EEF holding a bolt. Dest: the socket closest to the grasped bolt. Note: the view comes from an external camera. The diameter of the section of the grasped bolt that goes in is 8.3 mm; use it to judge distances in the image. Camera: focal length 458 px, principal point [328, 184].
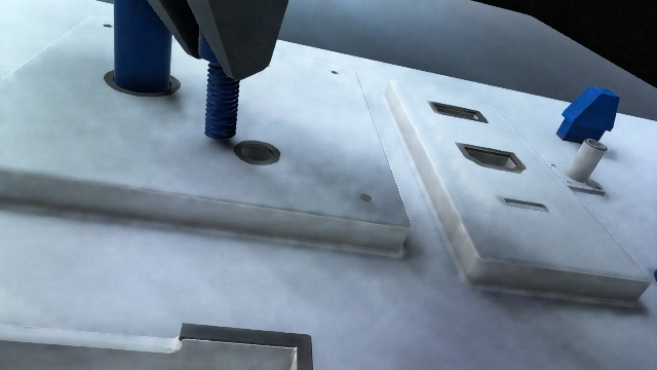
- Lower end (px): [220, 133]
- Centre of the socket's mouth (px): [257, 152]
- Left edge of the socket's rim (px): [240, 149]
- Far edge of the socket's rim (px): [258, 144]
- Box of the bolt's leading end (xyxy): [204, 126, 235, 140]
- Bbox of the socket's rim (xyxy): [241, 143, 273, 161]
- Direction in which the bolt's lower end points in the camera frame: [-0.18, 0.85, 0.49]
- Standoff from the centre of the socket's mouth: 2 mm
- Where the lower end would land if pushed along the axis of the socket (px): [219, 140]
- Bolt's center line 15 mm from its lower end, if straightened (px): [226, 81]
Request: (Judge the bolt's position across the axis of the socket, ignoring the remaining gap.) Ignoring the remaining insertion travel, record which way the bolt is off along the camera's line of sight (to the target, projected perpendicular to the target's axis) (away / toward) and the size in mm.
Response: Away, 3 mm
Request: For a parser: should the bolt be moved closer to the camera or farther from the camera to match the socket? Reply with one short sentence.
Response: It should be moved closer to the camera.
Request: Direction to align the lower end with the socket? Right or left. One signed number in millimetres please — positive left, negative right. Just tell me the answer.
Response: -10
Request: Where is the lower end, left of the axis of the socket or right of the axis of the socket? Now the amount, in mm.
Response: Left, 10 mm
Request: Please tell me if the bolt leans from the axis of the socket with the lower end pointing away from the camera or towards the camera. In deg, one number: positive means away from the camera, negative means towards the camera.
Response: -3
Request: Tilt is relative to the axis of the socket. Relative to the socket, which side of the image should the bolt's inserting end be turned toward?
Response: Left
